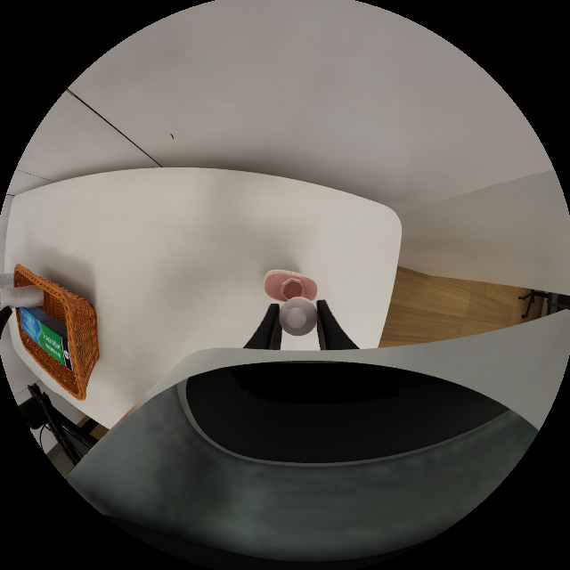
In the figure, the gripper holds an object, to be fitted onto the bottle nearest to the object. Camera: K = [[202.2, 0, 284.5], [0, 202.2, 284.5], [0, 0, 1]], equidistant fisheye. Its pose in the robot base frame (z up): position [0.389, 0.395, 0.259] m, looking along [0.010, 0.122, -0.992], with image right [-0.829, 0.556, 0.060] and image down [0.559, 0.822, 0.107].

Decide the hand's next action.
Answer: Tilt the object's back end 10° right and 4° down in the image, pivoting on its leading end. Move the object 2.3 mm left and 14.3 mm up in the image. Then guide it straight on.
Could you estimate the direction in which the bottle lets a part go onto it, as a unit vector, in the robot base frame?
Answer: [0.00, 0.00, -1.00]
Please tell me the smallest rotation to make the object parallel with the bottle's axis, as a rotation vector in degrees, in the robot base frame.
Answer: [-9, -6, 0]
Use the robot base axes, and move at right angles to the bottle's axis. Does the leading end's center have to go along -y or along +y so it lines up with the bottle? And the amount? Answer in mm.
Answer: -y, 13.2 mm
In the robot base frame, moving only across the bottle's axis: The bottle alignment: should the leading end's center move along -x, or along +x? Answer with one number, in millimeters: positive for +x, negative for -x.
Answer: -6.0
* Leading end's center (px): (299, 314)
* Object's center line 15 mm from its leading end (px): (297, 318)
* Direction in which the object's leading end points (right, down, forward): [0.12, -0.03, 0.99]
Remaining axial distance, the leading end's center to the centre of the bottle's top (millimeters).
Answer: Can't tell exactly when looking along the axis: about 5 to 21 mm. A side view would help.
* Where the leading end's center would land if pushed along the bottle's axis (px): (297, 310)
